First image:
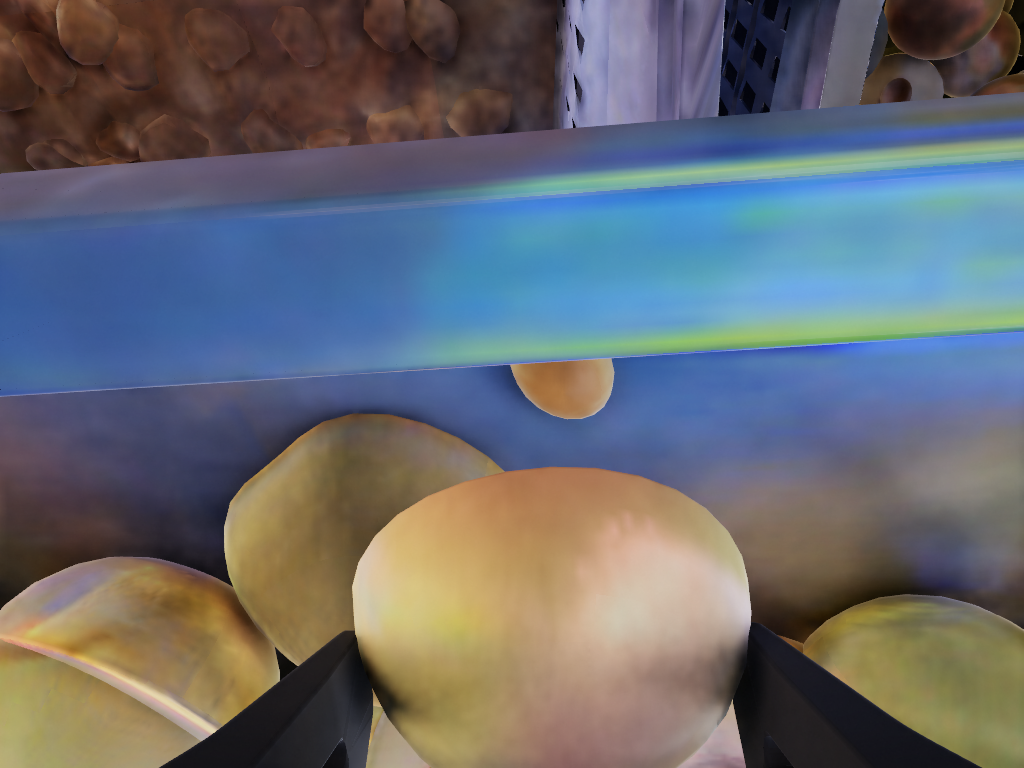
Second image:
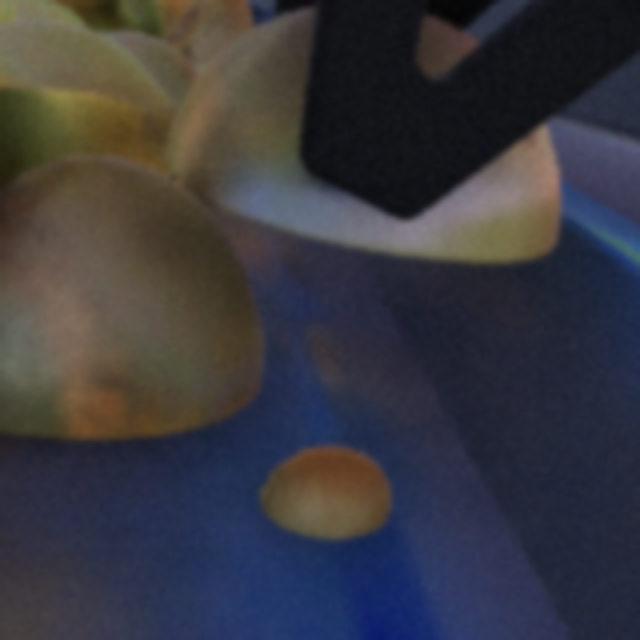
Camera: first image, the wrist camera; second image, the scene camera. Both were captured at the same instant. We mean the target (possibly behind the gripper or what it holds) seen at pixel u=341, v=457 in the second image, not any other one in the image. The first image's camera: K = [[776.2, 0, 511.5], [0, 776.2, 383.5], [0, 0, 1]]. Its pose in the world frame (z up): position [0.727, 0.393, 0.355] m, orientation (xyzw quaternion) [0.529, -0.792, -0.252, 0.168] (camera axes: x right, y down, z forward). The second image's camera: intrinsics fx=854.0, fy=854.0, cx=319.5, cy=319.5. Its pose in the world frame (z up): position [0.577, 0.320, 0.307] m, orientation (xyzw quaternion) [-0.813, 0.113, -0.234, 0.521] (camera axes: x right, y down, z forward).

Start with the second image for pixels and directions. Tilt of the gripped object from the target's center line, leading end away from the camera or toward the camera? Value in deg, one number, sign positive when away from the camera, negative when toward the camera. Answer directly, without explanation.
+0.8
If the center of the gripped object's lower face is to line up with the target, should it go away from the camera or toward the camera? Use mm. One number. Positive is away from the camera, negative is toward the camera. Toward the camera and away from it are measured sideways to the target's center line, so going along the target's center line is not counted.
-1.8
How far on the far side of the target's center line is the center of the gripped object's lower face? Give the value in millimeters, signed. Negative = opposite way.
+1.8
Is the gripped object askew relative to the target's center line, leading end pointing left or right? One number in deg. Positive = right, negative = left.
+4.0
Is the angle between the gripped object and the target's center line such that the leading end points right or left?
Right
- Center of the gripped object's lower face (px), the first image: (551, 602)
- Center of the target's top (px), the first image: (563, 391)
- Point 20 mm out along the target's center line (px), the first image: (570, 465)
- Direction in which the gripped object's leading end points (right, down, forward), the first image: [0.00, -0.63, 0.77]
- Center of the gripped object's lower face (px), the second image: (358, 196)
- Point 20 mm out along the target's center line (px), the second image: (377, 343)
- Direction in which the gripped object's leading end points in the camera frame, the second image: [-0.19, 0.91, 0.36]
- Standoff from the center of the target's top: 40.0 mm
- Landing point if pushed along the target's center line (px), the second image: (288, 434)
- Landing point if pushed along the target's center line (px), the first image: (542, 428)
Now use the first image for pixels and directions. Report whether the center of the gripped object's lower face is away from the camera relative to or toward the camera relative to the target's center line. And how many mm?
8.1 mm away
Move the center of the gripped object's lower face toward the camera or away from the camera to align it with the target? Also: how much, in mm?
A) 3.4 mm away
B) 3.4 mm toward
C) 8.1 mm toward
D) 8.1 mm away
C
